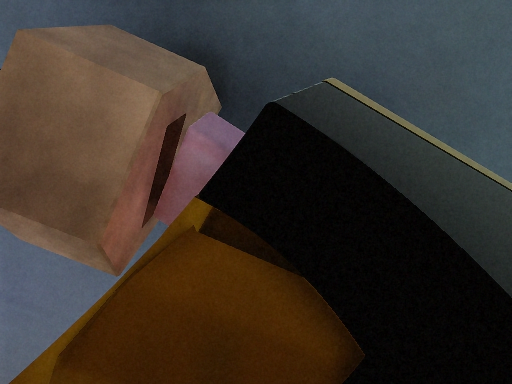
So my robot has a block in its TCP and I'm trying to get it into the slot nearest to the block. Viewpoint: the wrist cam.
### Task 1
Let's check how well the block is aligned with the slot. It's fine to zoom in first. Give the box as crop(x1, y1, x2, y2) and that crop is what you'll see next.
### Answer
crop(50, 10, 310, 270)
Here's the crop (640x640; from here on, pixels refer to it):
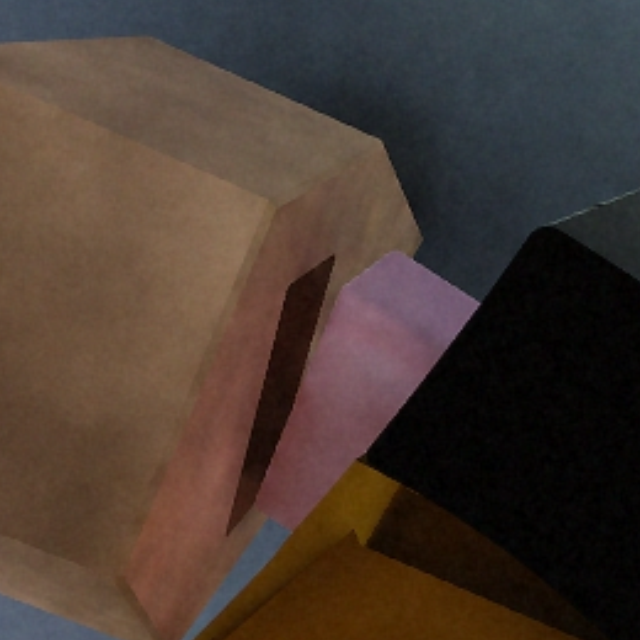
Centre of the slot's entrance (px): x=278, y=401
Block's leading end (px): x=315, y=383
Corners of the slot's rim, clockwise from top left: x=287, y=286, x=339, y=244, x=271, y=480, x=220, y=548
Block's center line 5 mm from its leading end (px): x=357, y=410
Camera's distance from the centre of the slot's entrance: 8.6 cm
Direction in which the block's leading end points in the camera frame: [-0.84, -0.54, -0.04]
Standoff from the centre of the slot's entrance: 3.9 mm
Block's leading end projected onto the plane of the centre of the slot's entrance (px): x=278, y=368
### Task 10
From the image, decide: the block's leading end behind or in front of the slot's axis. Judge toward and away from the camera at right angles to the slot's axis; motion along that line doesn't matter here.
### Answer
In front
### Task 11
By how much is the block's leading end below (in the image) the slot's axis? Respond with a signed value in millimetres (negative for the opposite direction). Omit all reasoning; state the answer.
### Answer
-3.1
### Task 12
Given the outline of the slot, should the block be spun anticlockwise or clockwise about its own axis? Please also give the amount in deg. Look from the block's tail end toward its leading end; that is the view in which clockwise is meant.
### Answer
Clockwise, 7.3 degrees
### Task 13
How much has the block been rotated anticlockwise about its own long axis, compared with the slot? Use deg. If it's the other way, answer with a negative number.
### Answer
7.3
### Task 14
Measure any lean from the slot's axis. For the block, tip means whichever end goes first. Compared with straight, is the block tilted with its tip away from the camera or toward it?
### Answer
It's tilted with its tip away from the camera.
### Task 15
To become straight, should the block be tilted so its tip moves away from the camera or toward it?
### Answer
It should be tilted so its tip moves toward the camera.
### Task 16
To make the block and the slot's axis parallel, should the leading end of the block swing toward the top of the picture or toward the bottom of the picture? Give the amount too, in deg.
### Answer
Down, 9.8 degrees
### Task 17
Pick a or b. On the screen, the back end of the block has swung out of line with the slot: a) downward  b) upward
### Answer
a
